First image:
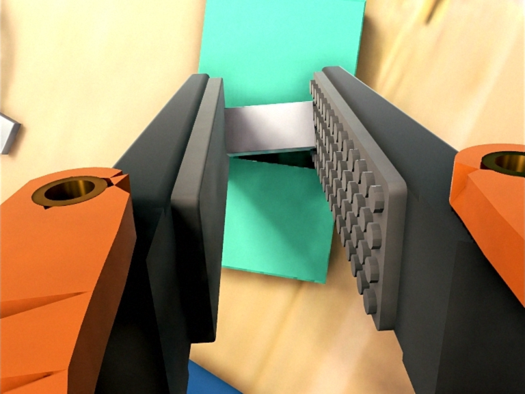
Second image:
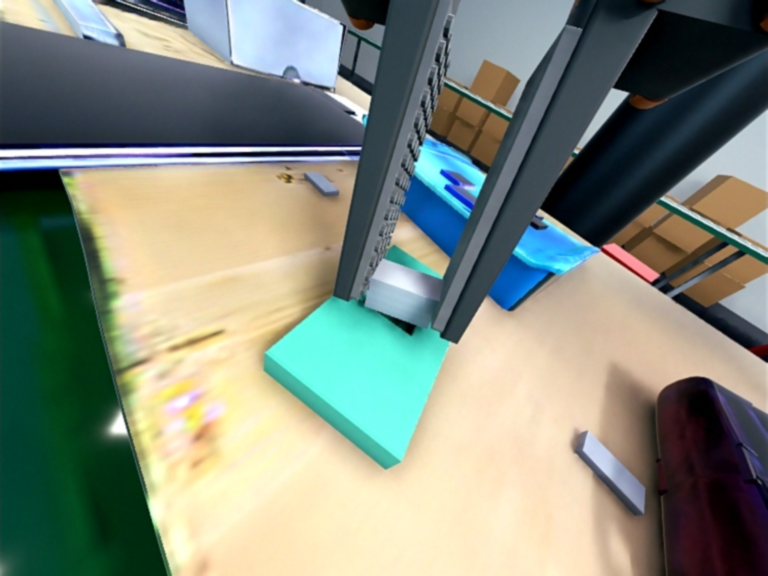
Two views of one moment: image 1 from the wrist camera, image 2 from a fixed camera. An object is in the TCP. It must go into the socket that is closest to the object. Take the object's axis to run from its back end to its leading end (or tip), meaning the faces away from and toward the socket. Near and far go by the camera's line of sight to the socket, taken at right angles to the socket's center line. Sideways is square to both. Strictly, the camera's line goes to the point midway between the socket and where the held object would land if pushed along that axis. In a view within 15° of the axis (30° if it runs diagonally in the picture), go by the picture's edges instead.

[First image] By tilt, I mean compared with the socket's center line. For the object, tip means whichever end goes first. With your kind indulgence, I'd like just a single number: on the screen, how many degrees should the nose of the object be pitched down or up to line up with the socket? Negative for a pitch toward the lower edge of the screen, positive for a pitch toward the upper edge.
+2°

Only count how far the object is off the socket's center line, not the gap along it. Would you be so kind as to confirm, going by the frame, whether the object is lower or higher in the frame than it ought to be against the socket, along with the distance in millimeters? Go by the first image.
Higher, 2.2 mm

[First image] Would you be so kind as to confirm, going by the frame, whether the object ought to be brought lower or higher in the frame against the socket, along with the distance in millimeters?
Lower, 2.2 mm

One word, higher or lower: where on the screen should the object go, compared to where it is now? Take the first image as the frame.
lower

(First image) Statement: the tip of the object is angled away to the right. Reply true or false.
false

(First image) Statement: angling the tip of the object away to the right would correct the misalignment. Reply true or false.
true

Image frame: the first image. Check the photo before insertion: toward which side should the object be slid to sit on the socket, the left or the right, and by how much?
The right, 1.6 mm

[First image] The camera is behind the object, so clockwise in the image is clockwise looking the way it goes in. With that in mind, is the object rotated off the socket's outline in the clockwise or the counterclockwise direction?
It's rotated off in the counterclockwise direction.

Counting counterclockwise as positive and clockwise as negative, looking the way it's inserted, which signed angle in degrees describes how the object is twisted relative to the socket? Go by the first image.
12°
